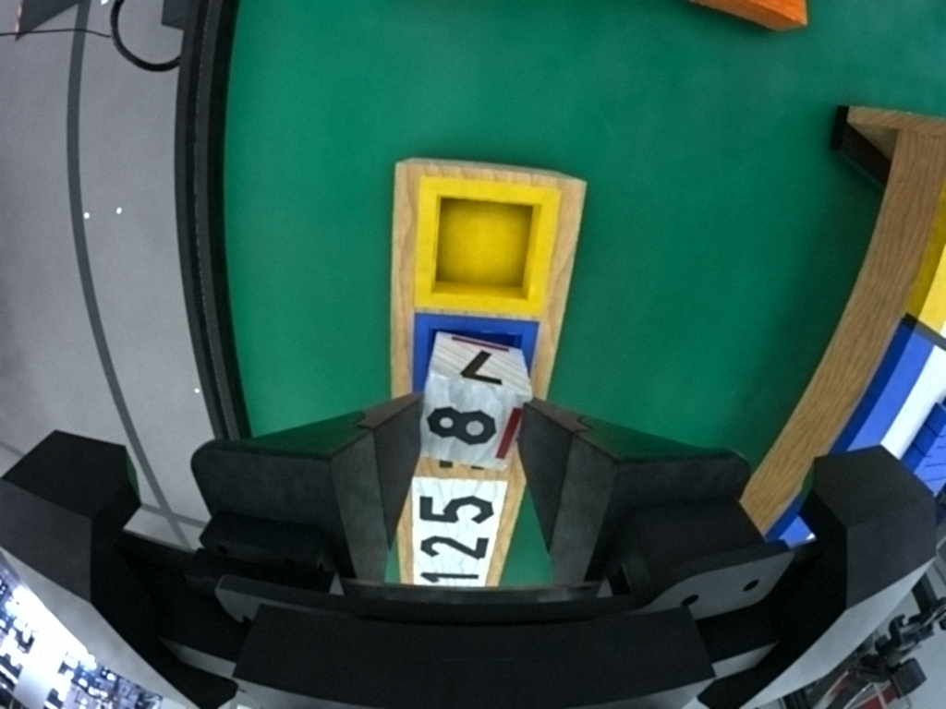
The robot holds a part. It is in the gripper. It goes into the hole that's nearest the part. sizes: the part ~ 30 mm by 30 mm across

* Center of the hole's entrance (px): x=471, y=370
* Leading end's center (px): x=470, y=377
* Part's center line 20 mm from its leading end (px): x=470, y=408
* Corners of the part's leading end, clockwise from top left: x=437, y=331, x=521, y=349, x=498, y=418, x=421, y=402
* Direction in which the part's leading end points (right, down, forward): [-0.01, -0.45, 0.89]

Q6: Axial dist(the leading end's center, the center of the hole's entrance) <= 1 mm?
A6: No
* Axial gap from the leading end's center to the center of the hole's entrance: 4.8 mm
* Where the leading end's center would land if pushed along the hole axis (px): x=469, y=370

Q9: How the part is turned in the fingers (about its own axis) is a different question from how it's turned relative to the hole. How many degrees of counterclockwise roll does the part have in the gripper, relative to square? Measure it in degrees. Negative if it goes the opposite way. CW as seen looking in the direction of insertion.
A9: -12

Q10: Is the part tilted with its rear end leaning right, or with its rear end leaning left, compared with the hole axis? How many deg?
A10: Left, 1 deg

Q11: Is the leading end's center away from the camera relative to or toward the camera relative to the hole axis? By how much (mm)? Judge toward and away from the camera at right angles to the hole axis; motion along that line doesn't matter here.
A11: Toward, 0.2 mm

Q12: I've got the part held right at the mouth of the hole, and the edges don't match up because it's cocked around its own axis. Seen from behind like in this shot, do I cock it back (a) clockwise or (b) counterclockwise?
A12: b
